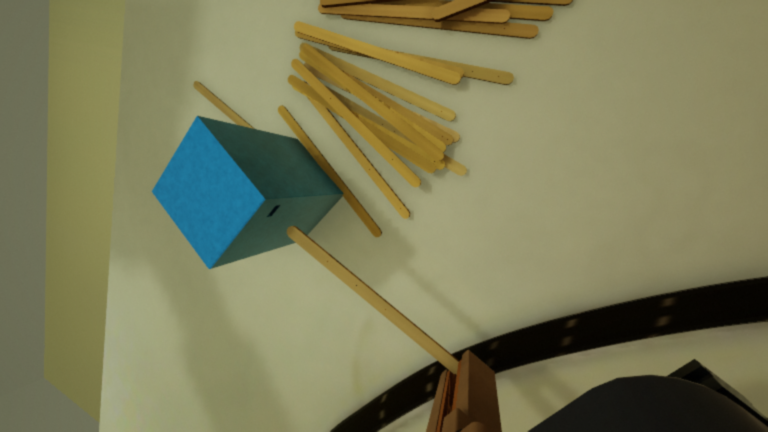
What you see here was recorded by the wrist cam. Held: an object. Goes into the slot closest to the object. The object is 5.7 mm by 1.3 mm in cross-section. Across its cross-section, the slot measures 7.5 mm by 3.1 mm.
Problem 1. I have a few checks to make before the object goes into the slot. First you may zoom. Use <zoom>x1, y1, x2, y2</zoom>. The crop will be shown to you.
<zoom>240, 190, 340, 290</zoom>
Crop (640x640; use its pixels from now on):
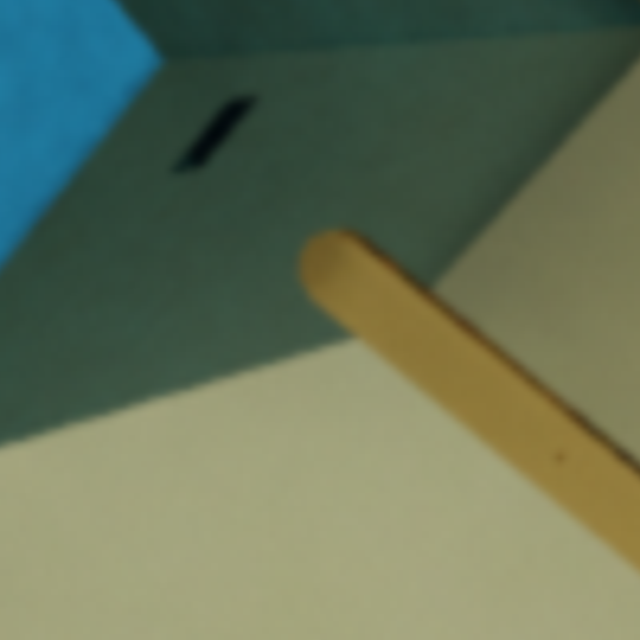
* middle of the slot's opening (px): (214,135)
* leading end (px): (309,244)
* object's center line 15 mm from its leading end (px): (468,376)
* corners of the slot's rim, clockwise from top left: (228,100), (259,97), (200,168), (169,173)
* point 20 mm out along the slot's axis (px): (389,349)
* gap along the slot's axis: 9.2 mm
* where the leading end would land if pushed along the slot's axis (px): (232,150)
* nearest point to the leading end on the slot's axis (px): (293,232)

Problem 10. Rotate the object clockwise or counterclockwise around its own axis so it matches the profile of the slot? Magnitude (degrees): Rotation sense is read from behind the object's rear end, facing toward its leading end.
Hard to tell from this view: probably between 16° clockwise and 20° counterclockwise. A closer look or another angle would help.

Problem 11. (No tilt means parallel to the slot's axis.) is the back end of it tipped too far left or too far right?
right

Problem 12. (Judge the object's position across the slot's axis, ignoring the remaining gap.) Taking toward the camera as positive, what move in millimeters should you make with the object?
4.1 mm
